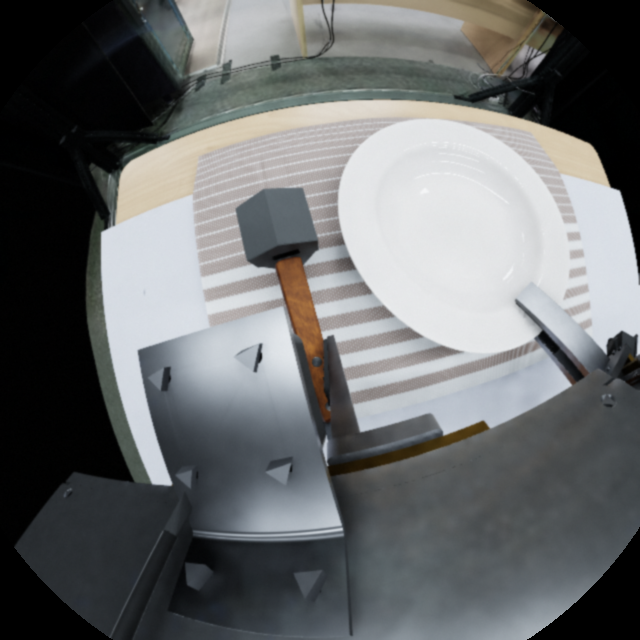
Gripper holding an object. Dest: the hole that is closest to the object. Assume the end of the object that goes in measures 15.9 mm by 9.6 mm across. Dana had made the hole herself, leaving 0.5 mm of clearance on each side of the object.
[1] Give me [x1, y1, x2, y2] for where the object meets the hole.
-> [200, 210, 330, 340]
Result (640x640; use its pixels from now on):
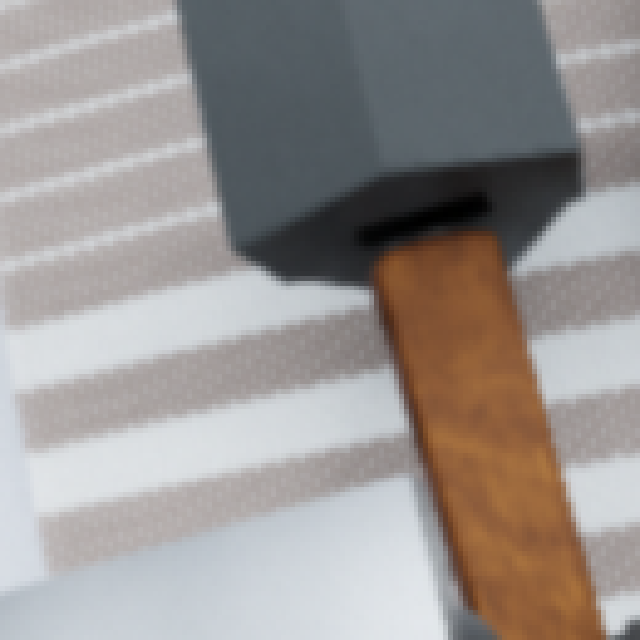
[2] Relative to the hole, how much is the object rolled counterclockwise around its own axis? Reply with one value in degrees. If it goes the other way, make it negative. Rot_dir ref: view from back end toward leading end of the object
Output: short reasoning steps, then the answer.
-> Across its leading end, its midline runs from (366, 263) to (488, 230)
Matched to the hole, that would run from (367, 265) to (488, 228)
So it's rolled about 8° clockwise
Answer: -8
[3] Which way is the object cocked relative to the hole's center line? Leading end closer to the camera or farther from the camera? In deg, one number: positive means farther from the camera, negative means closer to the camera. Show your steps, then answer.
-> If it were straight, the object would be seen about 77° from end-on
It's seen about 76° from end-on
Its back end leans 77 - 76 = 1° closer to the camera, so its leading end points farther from the camera
Answer: 1
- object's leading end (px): (427, 247)
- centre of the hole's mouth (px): (419, 221)
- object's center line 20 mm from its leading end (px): (472, 407)
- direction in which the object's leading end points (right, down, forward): [-0.28, -0.96, -0.01]
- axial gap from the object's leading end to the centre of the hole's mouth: 2.7 mm
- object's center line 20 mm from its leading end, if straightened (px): (470, 408)
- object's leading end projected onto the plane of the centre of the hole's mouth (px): (422, 226)
